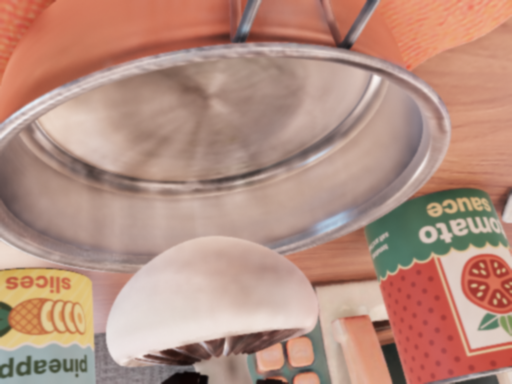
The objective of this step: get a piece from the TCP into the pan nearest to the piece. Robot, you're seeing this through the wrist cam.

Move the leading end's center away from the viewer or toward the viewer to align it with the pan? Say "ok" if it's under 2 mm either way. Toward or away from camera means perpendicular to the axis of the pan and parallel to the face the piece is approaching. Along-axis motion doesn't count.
toward
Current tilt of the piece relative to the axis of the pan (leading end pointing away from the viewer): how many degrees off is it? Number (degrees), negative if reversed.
-3
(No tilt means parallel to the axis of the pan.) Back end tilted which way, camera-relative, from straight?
Away from the camera.
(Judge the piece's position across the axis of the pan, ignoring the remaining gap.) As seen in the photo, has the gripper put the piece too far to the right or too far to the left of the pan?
It has put it too far to the left.
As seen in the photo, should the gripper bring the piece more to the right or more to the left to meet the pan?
It should bring it more to the right.
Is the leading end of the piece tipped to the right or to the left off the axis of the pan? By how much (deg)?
1° left
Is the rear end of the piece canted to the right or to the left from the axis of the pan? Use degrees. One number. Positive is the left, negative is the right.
-1
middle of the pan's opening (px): (220, 203)
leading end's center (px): (202, 240)
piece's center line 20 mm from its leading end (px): (215, 328)
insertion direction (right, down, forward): [-0.17, -0.89, 0.42]
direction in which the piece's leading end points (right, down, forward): [-0.18, -0.91, 0.36]
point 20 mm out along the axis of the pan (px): (234, 290)
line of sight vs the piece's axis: 73°
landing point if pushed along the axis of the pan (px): (199, 218)
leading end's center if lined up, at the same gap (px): (224, 225)
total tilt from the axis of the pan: 3°
